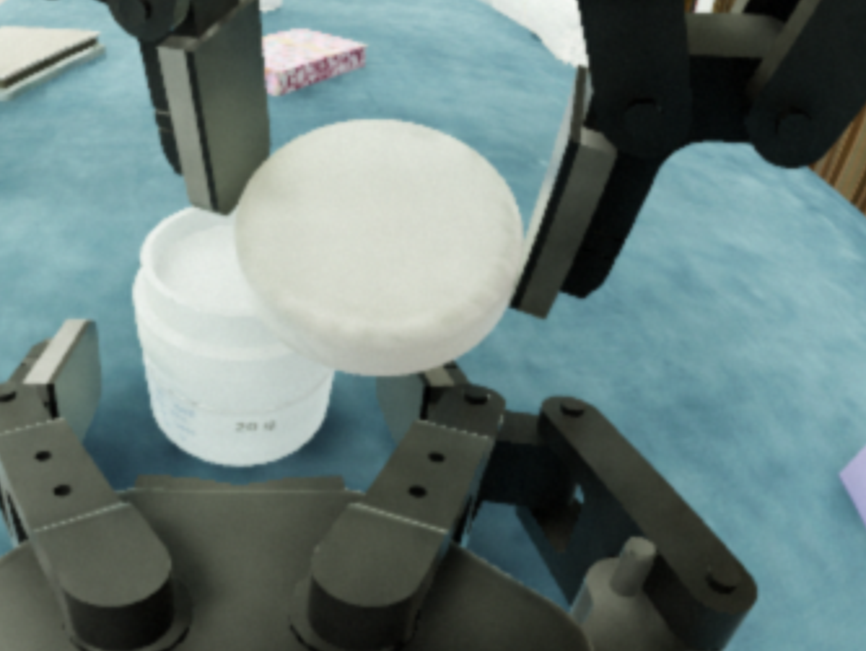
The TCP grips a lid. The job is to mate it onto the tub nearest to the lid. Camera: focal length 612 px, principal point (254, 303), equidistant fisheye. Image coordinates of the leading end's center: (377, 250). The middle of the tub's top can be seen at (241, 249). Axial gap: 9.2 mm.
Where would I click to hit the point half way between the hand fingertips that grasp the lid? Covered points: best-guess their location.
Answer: (378, 214)
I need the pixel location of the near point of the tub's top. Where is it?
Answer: (225, 315)
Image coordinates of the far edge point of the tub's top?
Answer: (253, 199)
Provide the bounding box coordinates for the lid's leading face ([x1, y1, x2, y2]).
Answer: [239, 154, 514, 376]
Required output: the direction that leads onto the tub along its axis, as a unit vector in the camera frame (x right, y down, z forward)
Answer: [-0.02, 0.77, 0.64]
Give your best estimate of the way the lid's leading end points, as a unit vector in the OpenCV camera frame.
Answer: [0.13, 0.54, 0.83]
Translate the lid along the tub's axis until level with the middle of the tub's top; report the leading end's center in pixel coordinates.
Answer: (371, 286)
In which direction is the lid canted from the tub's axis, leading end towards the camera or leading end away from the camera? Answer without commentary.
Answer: Away
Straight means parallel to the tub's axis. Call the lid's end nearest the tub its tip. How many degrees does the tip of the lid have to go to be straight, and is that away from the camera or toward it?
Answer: 18°, toward the camera
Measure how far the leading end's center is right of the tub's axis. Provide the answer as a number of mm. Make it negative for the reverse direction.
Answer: 28
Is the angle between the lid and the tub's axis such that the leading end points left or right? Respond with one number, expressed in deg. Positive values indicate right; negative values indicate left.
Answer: 7
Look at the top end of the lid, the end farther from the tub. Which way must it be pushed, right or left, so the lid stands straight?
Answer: Right
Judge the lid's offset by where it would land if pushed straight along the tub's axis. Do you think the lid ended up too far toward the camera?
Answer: Yes
